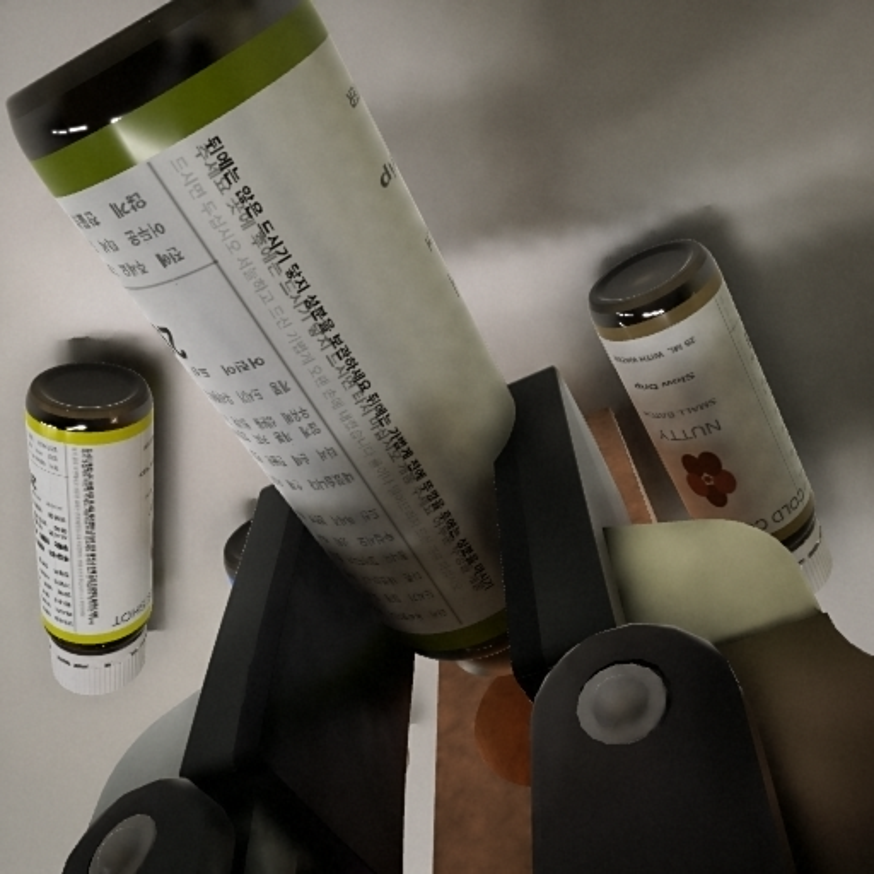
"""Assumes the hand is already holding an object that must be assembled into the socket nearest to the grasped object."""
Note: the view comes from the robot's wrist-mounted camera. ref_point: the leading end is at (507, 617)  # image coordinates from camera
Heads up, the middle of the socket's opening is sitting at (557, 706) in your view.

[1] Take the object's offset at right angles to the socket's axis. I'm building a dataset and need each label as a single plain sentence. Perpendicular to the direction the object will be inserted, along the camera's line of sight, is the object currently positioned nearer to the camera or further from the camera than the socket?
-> It is positioned nearer to the camera.
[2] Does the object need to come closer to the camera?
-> No.
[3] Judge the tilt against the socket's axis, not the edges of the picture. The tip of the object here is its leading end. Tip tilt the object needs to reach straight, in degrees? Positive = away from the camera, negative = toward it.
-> -7°
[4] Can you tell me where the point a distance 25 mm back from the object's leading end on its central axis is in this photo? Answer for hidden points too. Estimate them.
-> (412, 466)
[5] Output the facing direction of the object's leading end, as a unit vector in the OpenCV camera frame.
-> [0.43, 0.73, 0.53]
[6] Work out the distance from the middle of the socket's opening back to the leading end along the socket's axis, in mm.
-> 23
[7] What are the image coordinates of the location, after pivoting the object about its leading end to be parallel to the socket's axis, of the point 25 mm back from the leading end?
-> (414, 449)
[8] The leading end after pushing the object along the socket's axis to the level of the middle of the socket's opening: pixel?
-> (578, 745)
